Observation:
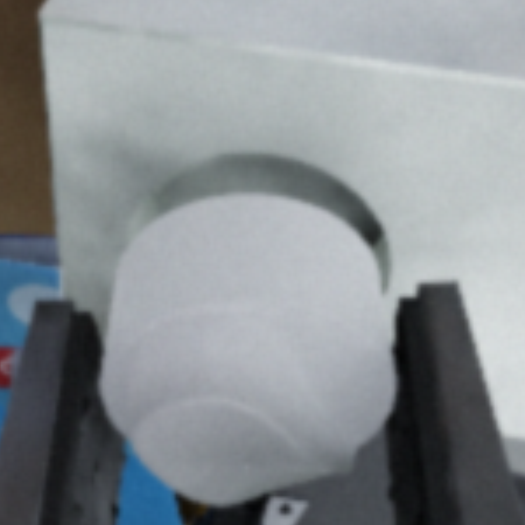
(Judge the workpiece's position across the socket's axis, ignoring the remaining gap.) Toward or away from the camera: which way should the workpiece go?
Away from the camera

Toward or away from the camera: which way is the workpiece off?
Toward the camera

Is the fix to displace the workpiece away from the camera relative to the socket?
Yes

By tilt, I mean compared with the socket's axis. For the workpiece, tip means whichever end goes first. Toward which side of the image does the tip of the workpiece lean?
Left

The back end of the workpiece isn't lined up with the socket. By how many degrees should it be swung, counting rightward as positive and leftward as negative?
-8°

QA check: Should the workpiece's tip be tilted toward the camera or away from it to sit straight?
The tip should be tilted 4° away from the camera.

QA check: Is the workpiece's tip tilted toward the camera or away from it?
The tip is tilted 4° toward the camera.

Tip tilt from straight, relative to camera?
4° toward the camera.
